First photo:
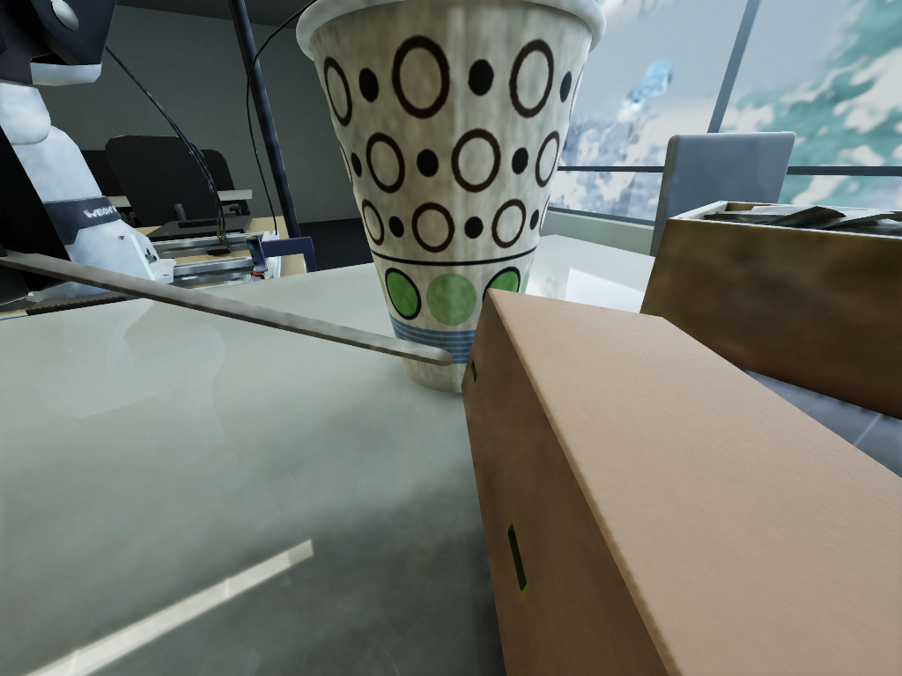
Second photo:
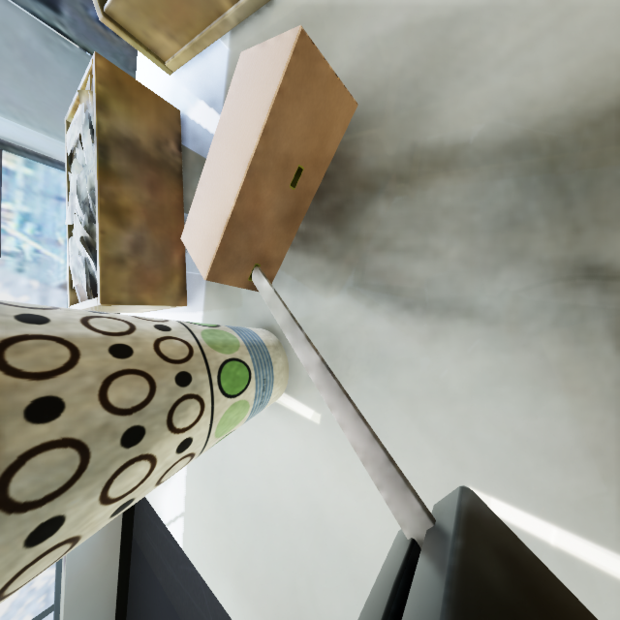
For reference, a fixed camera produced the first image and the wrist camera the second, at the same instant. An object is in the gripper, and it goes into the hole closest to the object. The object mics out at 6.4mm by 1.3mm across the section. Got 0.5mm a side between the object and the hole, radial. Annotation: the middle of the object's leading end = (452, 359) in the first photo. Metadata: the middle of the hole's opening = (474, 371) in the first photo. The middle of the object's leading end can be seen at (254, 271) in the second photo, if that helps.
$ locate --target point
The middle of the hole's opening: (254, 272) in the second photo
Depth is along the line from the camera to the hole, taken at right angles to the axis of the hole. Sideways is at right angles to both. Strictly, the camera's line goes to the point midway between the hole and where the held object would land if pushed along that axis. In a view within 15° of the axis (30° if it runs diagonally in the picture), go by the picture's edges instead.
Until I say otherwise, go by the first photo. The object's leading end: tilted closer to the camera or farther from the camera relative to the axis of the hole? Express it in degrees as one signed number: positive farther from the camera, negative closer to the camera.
-1
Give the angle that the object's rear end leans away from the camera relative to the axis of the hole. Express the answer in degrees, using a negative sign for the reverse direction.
1
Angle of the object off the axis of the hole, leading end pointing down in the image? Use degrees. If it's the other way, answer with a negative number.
6
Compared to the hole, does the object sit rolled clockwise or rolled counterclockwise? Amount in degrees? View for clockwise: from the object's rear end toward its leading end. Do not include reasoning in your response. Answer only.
Counterclockwise, 5°
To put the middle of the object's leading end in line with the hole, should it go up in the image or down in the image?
Down
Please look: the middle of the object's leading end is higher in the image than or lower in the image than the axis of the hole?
Higher
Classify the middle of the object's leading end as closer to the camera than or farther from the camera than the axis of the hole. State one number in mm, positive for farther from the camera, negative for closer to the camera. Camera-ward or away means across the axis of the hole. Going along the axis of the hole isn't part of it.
-4.5
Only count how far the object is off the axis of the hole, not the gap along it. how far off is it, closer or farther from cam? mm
closer, 4.5 mm
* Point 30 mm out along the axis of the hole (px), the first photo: (347, 355)
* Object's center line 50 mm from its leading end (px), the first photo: (220, 305)
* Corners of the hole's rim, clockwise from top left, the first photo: (473, 358), (477, 376), (475, 384), (471, 366)
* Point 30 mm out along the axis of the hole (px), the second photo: (287, 309)
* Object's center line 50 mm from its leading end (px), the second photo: (312, 361)
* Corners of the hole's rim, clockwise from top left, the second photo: (255, 264), (259, 265), (253, 280), (248, 279)
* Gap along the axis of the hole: 6.3 mm
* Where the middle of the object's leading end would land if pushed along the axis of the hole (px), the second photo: (248, 264)
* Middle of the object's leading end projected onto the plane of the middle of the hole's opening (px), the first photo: (479, 363)
